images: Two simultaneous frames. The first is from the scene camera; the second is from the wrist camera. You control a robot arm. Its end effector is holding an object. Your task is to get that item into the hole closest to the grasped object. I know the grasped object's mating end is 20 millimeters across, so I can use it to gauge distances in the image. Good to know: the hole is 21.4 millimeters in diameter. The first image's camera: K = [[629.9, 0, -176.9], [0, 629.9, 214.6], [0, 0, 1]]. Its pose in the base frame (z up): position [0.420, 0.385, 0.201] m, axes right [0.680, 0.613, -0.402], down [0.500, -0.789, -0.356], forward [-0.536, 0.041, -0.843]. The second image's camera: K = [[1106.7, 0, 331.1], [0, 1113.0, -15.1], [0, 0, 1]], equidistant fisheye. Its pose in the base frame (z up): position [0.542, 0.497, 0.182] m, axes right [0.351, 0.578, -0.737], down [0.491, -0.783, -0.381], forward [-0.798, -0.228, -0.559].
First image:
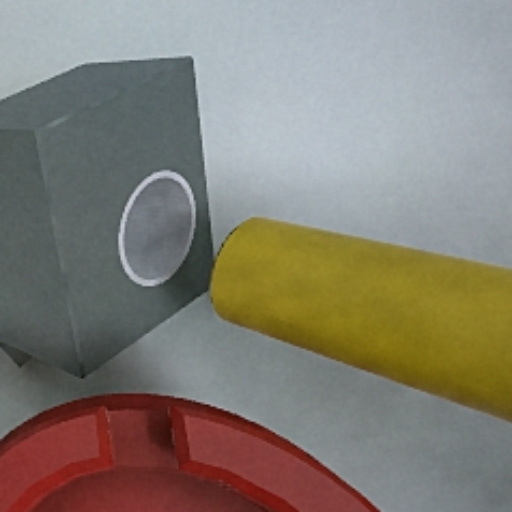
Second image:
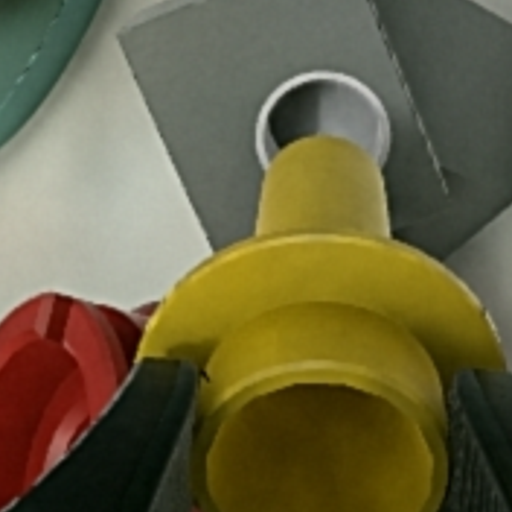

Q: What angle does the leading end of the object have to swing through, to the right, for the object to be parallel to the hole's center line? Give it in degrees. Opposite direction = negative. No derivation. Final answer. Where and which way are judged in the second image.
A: 0

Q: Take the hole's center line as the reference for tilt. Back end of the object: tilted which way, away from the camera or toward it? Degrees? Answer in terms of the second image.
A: Away from the camera, 4°

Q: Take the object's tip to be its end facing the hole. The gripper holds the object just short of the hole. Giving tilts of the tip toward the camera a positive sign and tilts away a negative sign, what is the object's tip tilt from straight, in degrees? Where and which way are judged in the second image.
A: +4°

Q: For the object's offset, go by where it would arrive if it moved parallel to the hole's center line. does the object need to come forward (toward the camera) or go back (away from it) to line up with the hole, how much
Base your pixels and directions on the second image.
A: forward, 4.4 mm
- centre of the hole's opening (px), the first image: [158, 229]
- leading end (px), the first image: [241, 268]
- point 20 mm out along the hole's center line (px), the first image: [262, 248]
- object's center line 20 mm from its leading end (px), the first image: [373, 305]
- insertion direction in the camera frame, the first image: [-0.46, -0.15, 0.88]
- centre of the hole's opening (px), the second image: [322, 137]
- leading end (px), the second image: [323, 191]
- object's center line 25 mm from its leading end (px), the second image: [322, 255]
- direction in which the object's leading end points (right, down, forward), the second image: [0.00, -0.19, 0.98]
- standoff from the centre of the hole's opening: 0.0170 m
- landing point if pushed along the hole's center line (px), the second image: [323, 161]
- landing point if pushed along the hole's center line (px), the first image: [156, 250]

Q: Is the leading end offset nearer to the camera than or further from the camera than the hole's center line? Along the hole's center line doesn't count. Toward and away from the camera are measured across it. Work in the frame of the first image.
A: further
